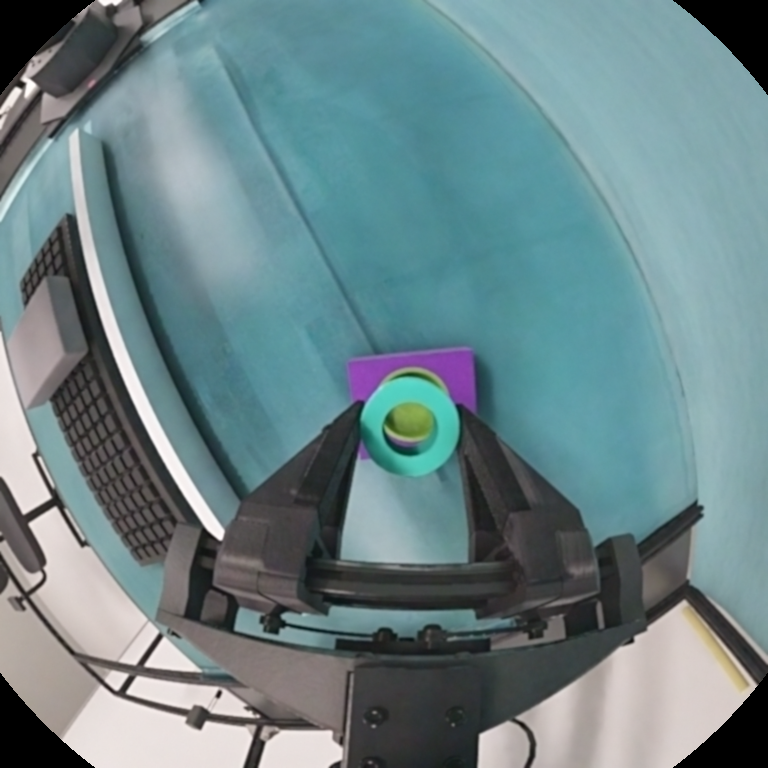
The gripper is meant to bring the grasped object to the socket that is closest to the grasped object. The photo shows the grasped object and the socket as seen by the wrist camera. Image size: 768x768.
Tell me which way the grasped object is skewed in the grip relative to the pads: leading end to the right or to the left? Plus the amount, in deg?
0 deg

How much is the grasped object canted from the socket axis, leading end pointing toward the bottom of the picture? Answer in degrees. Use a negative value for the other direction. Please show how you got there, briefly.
Leading end at (408, 421)
10 mm back along its center line: (409, 425)
If it were straight, that would be at (409, 428)
The difference has a component of 2.5 px toward the top of the picture
At about 2.1 px/mm, that's 2.5 / 2.1 = 1.2 mm
Its tail end leans asin(1.2 / 10) = 7° that way, so its leading end points toward the bottom of the picture
Answer: 7

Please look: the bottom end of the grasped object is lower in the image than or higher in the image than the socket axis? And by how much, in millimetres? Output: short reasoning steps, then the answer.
Leading end at (408, 421), socket at (412, 405)
Gap along the axis ≈ 56.3 mm
Pushed straight in, it lands at (405, 396)
Its miss has a component of 8.7 px toward the top of the picture
Scale that way ≈ 1.5 px/mm
Offset = 8.7 / 1.5 = 5.8 mm
Answer: 5.8 mm higher
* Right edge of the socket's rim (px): (445, 405)
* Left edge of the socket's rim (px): (378, 405)
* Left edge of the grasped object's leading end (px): (363, 421)
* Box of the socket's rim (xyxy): [378, 371, 445, 437]
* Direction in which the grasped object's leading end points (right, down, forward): [0.04, -0.06, 1.00]
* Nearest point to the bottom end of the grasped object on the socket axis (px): (416, 433)
